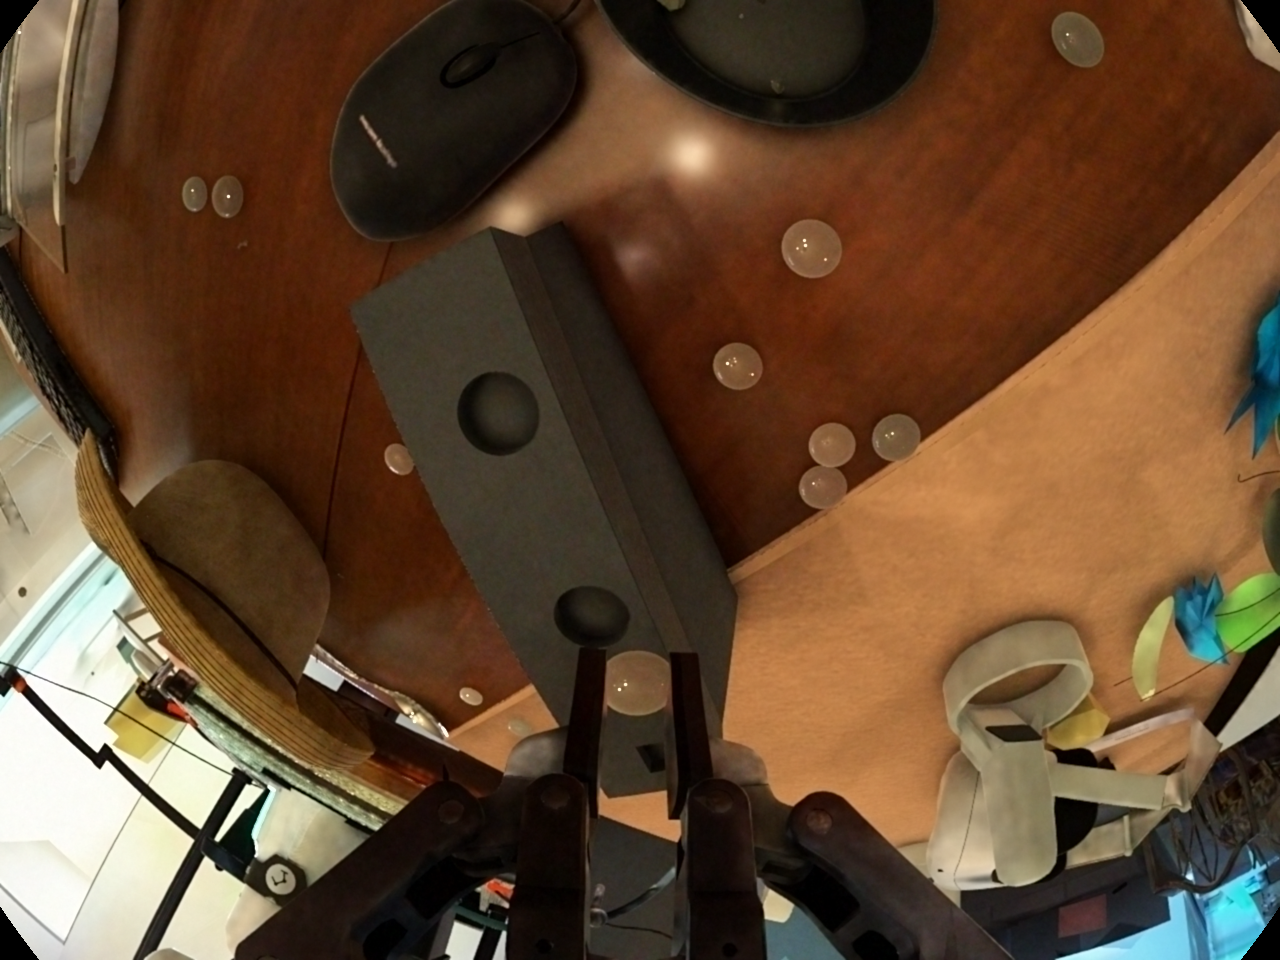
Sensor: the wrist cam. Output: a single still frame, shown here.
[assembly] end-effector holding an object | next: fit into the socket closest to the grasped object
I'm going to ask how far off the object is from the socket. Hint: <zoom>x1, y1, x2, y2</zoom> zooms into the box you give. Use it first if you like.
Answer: <zoom>470, 540, 730, 800</zoom>
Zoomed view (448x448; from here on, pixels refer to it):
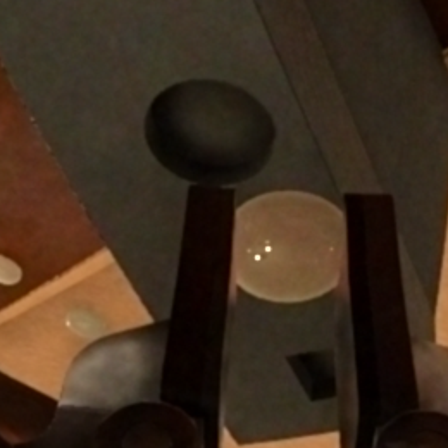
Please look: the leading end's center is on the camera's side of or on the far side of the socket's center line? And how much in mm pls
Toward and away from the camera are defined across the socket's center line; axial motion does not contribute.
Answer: 0 mm
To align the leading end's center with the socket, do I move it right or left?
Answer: left
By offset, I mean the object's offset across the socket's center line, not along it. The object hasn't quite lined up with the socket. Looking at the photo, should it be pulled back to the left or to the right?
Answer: It should be pulled back to the left.
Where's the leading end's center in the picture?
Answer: (287, 229)
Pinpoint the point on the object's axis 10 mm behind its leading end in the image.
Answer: (286, 275)
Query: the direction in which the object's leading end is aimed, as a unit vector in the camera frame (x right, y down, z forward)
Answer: [0.01, -0.35, 0.93]
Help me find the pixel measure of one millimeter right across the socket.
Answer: 6.0
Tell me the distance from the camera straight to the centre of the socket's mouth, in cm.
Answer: 15.5 cm
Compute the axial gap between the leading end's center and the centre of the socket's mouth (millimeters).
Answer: 20 mm
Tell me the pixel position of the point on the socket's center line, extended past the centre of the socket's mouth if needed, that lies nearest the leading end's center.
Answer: (187, 208)
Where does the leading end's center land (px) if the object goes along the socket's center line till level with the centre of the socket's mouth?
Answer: (298, 153)
